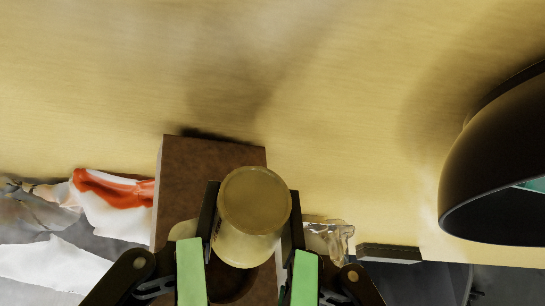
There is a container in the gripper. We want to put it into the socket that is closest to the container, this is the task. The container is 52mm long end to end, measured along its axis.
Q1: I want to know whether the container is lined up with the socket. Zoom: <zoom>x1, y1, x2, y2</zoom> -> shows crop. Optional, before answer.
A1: <zoom>120, 76, 350, 306</zoom>
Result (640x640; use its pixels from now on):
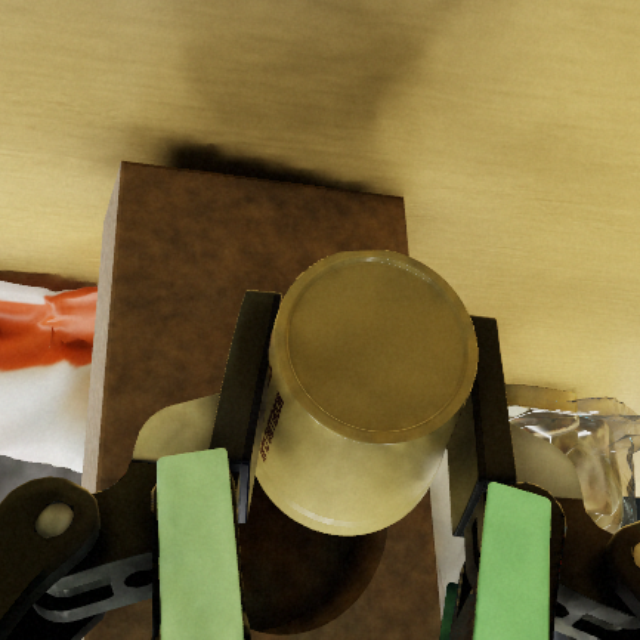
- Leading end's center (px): (345, 428)
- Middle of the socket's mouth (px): (291, 508)
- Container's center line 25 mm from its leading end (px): (359, 388)
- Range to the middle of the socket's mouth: 19.6 cm
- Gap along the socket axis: 17.4 mm
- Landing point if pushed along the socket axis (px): (320, 440)
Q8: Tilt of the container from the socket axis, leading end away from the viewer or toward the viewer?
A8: Away
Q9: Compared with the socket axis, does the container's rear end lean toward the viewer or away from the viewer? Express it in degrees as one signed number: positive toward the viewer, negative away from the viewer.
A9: +11
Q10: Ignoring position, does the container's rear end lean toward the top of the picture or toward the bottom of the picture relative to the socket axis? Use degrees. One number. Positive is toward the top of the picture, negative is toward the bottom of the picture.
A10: +13
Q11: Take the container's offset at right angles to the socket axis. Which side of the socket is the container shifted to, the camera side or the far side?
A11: The far side, 12.0 mm.
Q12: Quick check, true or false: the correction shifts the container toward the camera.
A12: True
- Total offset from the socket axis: 17.4 mm
